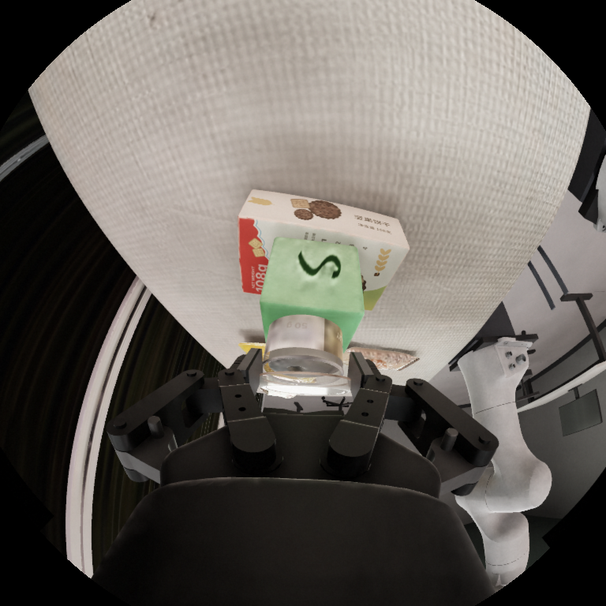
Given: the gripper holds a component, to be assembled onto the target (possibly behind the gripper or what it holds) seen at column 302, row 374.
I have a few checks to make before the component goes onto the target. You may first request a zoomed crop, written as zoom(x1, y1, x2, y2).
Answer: zoom(220, 290, 370, 440)
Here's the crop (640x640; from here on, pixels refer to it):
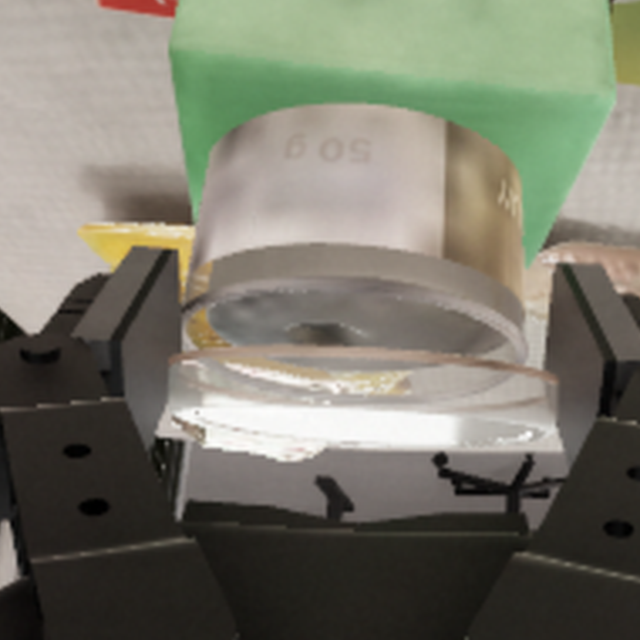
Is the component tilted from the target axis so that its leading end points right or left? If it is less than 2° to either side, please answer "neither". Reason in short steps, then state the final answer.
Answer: Leading end at (364, 382)
10 mm back along its center line: (361, 443)
If it were straight, that would be at (360, 442)
The difference has a component of 0.9 px right
At about 6.45 px/mm, that's 0.9 / 6.45 = 0.1 mm
Its back end leans asin(0.1 / 10) = 1° that way, so its leading end points left
=> neither
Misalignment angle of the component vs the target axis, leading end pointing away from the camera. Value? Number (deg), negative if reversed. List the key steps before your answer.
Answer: If it were straight, the component would be seen about 73° from end-on
It's seen about 82° from end-on
Its back end leans 82 - 73 = 9° farther from the camera, so its leading end points closer to the camera
=> -9
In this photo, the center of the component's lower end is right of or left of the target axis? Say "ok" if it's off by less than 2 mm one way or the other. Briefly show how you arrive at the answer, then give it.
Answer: Leading end at (364, 382), target at (349, 357)
Gap along the axis ≈ 6.0 mm
Pushed straight on, it lands at (367, 347)
Its miss has a component of 16.8 px right
Scale that way ≈ 6.14 px/mm
Offset = 16.8 / 6.14 = 2.7 mm
=> right
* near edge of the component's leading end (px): (369, 346)
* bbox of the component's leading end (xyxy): [164, 344, 564, 407]
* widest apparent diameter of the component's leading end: 401 px
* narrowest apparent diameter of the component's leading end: 59 px
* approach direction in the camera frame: [0.07, -0.81, 0.58]
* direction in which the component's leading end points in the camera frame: [0.06, -0.89, 0.45]
